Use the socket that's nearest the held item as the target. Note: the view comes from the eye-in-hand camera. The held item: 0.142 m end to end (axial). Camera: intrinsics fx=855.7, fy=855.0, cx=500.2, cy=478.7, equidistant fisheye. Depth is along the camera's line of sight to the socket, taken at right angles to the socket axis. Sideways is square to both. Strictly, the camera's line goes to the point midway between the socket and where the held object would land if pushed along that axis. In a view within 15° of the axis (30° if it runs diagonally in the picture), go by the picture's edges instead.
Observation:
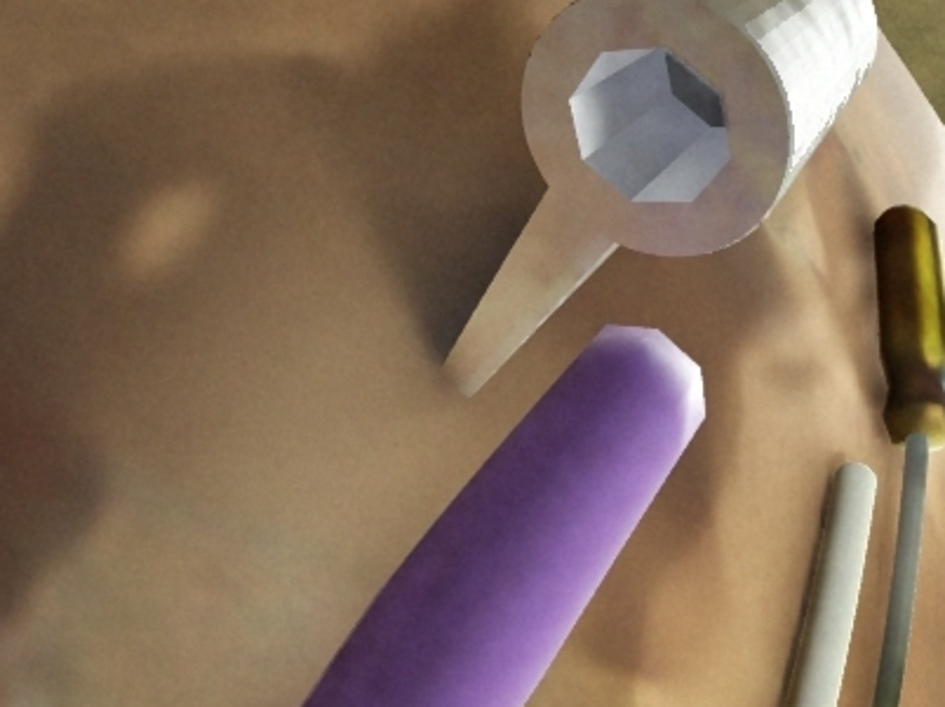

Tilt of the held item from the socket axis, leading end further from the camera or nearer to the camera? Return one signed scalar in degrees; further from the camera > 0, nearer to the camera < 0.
0
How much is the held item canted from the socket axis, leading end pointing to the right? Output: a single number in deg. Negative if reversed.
0
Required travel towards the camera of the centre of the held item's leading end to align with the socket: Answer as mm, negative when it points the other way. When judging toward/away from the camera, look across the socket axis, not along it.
16.9
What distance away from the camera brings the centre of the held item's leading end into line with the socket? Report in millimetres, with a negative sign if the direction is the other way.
-16.9
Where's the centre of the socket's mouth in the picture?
(648, 127)
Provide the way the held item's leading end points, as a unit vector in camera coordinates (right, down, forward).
[0.50, -0.61, 0.61]
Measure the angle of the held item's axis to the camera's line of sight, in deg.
42
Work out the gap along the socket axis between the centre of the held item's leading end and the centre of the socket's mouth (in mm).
5.9
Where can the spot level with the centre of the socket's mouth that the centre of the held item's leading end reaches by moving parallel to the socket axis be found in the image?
(665, 351)
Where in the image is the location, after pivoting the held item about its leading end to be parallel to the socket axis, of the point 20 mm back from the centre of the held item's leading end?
(535, 526)
